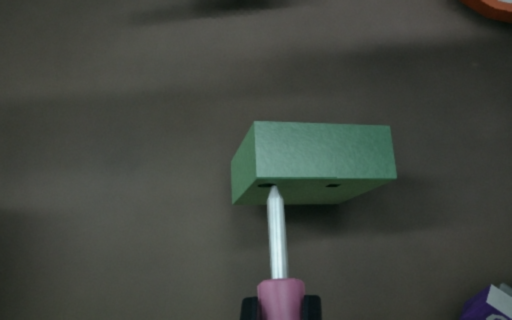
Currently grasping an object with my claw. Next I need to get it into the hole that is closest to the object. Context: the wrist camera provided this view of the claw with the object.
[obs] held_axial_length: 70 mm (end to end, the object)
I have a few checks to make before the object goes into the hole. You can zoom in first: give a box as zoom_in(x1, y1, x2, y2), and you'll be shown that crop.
zoom_in(230, 140, 330, 240)
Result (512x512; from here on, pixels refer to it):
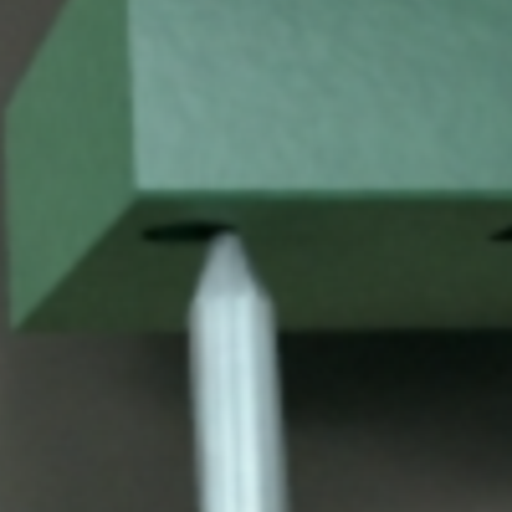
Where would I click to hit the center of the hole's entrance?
[189, 232]
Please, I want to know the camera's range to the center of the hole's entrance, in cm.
19.4 cm
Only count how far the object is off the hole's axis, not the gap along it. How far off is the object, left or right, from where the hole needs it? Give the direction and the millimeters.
3.2 mm right
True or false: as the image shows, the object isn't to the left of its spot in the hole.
True
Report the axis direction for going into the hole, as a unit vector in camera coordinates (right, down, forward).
[-0.04, -0.96, 0.27]
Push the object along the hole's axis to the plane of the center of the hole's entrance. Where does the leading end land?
[224, 218]
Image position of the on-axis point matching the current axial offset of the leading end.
[190, 249]
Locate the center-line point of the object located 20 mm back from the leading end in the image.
[240, 455]
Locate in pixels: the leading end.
[225, 235]
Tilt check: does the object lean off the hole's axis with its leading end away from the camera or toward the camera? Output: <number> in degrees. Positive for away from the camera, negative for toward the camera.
10
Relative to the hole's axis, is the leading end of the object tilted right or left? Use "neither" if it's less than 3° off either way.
neither
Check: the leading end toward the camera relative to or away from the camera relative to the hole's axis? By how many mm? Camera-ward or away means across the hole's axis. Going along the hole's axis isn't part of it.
Can't tell exactly from this view: probably between 10.0 mm toward and 0.0 mm. A closer look or another angle would help.
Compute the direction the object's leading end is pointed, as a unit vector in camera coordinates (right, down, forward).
[-0.04, -0.90, 0.42]
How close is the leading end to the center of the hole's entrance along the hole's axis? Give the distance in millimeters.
1.6 mm
